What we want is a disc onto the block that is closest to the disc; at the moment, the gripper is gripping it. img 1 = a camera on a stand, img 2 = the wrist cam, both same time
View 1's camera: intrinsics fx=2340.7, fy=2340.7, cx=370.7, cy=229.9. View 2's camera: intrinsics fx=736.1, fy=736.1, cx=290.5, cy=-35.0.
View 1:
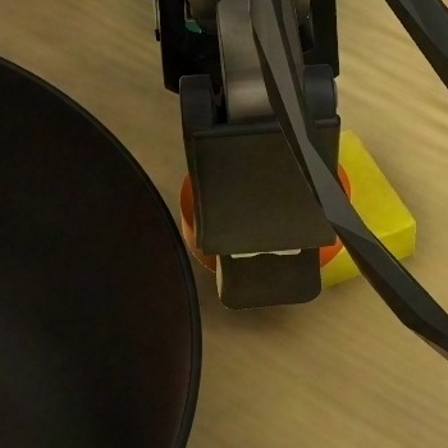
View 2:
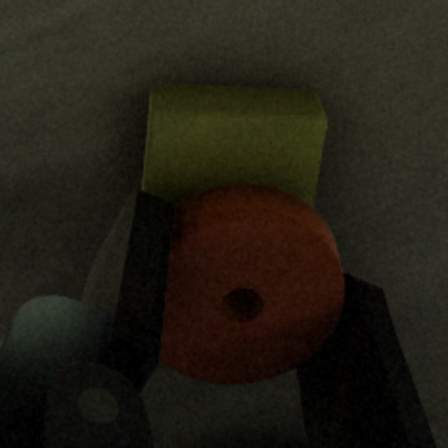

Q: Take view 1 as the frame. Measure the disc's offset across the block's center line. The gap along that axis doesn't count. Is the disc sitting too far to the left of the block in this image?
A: Yes

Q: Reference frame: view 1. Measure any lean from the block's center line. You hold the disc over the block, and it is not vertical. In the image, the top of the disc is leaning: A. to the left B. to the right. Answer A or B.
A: A

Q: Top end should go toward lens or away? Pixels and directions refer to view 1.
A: toward

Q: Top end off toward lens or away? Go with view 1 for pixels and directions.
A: away

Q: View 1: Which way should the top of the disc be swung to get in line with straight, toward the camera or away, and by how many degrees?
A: Toward the camera, 3°

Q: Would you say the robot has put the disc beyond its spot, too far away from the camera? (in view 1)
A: No
